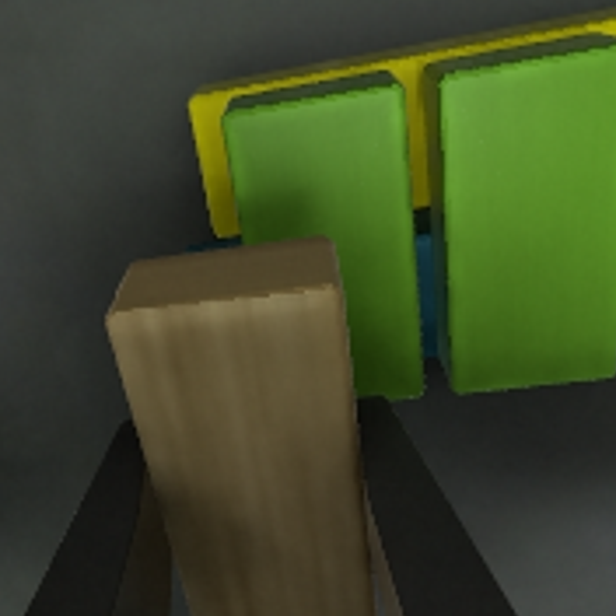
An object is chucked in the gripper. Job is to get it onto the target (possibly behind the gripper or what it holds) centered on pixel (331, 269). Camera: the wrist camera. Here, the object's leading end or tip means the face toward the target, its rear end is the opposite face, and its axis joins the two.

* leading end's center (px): (260, 421)
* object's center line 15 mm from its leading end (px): (257, 493)
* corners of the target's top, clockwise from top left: (216, 112), (407, 79), (427, 401), (271, 417)
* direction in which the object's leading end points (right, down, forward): [0.08, -0.50, 0.86]
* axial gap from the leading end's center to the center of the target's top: 25.1 mm
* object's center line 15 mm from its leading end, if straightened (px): (256, 489)
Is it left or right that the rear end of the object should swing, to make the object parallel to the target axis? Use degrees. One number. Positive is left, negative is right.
0.7
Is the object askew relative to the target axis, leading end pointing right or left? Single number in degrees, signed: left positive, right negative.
0.7
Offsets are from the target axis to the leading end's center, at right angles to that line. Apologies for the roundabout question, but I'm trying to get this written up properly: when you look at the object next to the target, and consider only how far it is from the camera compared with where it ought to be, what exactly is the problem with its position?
It's too far from the camera
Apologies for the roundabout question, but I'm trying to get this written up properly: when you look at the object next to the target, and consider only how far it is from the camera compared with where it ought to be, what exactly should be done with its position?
Move it closer to the camera
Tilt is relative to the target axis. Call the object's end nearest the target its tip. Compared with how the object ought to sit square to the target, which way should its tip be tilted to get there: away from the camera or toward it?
Away from the camera
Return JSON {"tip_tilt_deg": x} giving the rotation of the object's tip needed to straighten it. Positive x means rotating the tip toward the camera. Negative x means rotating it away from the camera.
{"tip_tilt_deg": -2.6}
